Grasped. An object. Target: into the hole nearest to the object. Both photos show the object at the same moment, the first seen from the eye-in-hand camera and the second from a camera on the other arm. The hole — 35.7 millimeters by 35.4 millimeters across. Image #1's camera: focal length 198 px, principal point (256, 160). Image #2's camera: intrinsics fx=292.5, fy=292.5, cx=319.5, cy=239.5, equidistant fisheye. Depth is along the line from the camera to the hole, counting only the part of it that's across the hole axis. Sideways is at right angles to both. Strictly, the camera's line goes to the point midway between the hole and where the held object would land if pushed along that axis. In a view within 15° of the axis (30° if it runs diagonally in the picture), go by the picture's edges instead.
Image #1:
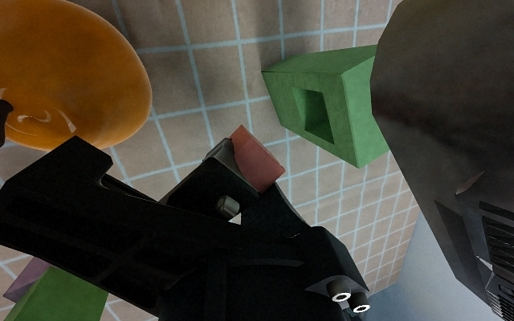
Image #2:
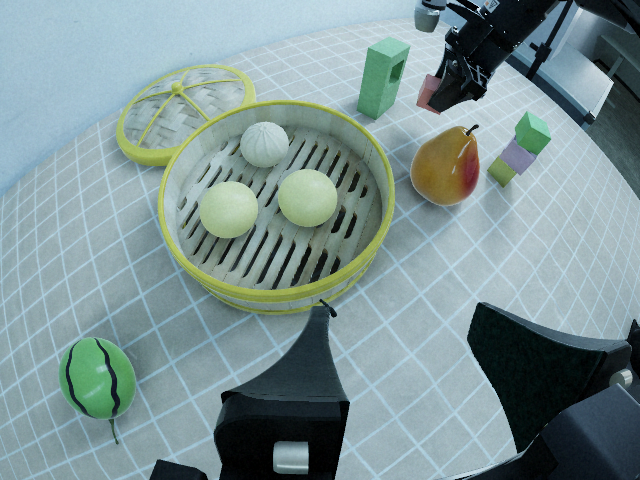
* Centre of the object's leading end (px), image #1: (262, 146)
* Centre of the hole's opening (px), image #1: (311, 114)
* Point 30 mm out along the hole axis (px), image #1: (273, 136)
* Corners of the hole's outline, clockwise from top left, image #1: (291, 87), (322, 92), (334, 145), (304, 130)
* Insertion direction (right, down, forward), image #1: [0.86, -0.50, 0.10]
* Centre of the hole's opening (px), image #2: (395, 73)
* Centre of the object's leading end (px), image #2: (421, 89)
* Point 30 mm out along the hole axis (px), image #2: (415, 83)
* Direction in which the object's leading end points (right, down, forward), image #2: [-0.94, -0.34, 0.04]
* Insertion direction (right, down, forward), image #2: [-0.79, -0.57, 0.23]
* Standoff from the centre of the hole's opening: 37.7 mm
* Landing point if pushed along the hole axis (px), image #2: (396, 76)
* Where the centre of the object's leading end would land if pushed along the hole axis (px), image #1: (308, 120)

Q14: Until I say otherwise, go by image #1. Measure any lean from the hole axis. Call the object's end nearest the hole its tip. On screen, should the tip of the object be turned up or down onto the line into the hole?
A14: down

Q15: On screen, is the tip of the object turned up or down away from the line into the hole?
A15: up

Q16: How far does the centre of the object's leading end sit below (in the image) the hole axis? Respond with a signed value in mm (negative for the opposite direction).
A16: 2.0

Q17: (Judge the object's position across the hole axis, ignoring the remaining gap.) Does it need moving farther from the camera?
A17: No.

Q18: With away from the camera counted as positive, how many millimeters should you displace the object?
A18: -8.8 mm

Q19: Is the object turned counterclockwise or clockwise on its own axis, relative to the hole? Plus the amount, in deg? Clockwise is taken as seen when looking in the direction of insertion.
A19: 4° counterclockwise

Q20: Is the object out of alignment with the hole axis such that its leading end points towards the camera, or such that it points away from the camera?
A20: Towards

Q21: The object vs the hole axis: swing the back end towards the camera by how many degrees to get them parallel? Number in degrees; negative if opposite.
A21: 12
